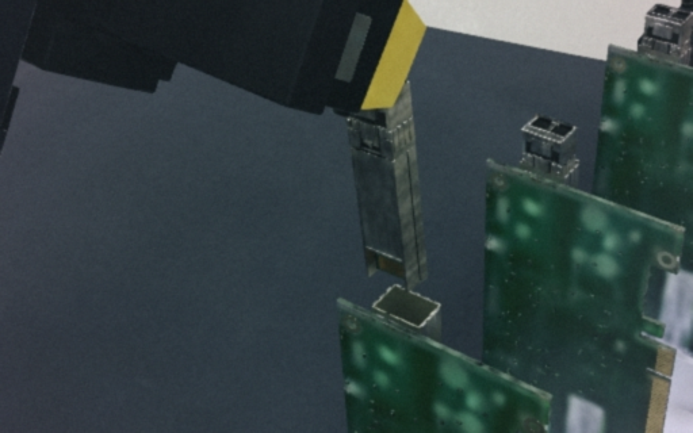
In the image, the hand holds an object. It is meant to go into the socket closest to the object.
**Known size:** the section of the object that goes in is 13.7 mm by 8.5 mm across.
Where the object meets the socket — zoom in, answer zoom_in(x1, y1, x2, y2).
zoom_in(270, 90, 530, 350)
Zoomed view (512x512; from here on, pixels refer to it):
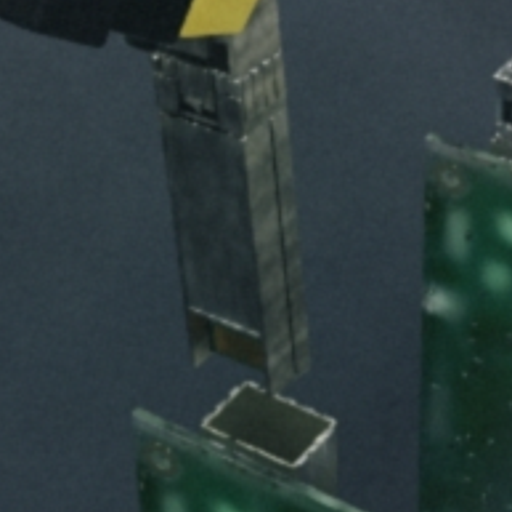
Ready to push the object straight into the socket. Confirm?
No. Swing the object's rear end 3 degrees right and 4 degrees closer to the camera, pivoting on its bottom. Turn it 3 degrees counterclockwise, as seen from its rear end. Shift the object 2.0 mm right and 1.8 mm closer to the camera. Then guide it straight in.
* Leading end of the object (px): [251, 369]
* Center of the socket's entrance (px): [268, 424]
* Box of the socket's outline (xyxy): [203, 383, 333, 466]
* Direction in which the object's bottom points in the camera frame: [0.11, 0.82, 0.56]
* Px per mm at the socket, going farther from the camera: 5.2
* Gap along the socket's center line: 7.9 mm
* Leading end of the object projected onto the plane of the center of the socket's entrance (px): [253, 415]
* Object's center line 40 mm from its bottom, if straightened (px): [240, 116]
